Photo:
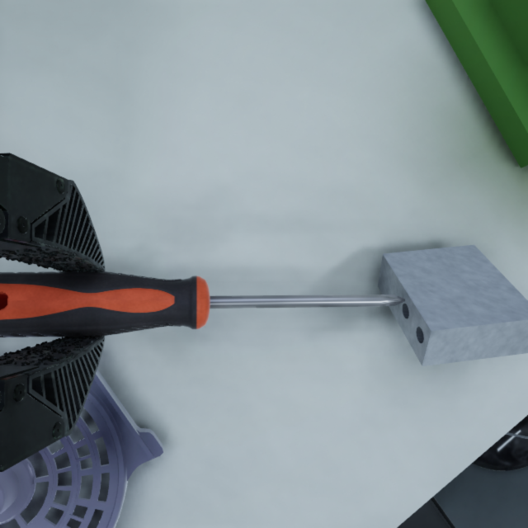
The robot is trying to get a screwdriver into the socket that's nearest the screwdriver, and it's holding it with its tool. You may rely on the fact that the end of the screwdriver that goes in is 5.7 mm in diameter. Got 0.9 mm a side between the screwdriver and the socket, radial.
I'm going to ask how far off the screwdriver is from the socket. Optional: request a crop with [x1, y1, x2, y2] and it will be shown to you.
[320, 250, 420, 350]
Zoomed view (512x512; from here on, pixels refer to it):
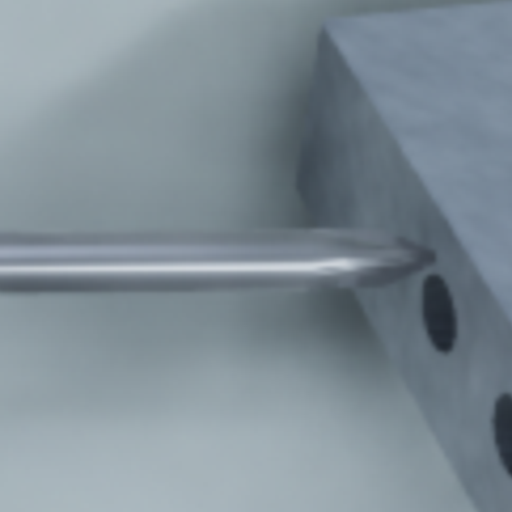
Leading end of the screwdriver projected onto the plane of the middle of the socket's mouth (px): [440, 256]
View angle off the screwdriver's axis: 64°

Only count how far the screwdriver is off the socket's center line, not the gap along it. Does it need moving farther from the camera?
Yes.

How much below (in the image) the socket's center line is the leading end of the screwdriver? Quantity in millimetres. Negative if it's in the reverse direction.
-5.2

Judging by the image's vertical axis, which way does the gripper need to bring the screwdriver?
Down

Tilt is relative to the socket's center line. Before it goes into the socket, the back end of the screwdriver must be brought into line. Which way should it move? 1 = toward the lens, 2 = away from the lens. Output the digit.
2

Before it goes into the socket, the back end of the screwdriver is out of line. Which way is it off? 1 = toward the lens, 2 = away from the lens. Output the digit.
1
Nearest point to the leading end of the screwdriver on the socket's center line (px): [431, 314]
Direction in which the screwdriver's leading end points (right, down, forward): [0.99, 0.00, 0.16]
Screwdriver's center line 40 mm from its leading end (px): [15, 261]
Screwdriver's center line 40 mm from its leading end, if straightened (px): [11, 303]
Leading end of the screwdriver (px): [432, 257]
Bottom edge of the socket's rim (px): [444, 354]
